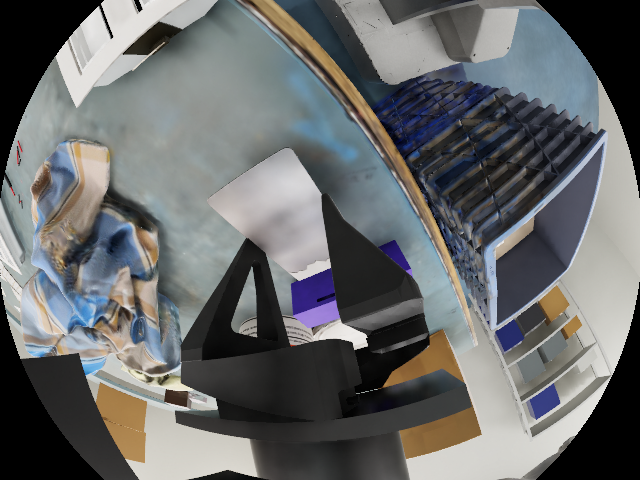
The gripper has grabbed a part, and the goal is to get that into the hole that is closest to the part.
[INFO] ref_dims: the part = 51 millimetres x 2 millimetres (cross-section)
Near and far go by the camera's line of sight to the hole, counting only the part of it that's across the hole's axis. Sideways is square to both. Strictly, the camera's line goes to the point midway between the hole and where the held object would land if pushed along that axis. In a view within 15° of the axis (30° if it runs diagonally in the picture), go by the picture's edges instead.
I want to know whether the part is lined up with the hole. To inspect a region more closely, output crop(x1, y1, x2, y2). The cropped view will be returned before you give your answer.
crop(220, 110, 480, 370)
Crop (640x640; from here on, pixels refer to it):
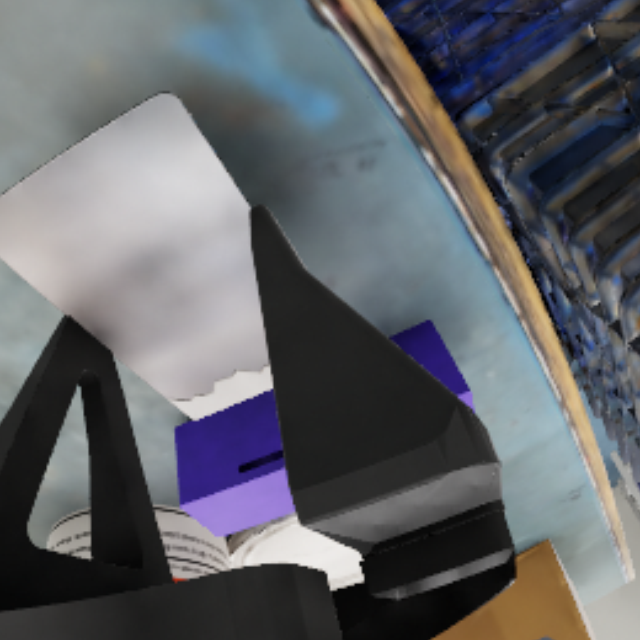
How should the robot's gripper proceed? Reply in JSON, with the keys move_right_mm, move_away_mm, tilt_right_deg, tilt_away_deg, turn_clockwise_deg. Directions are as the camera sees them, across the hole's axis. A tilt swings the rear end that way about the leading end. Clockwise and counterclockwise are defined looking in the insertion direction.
{"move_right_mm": 0.6, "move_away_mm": 0.2, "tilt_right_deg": 5, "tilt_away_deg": 6, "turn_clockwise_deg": -2}
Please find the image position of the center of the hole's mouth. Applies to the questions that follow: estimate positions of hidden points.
(306, 444)
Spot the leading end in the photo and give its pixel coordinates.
(265, 389)
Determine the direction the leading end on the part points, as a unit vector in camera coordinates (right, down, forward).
[0.44, 0.54, 0.71]
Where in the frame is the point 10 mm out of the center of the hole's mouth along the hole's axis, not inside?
(296, 429)
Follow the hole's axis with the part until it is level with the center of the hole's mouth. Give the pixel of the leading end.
(305, 445)
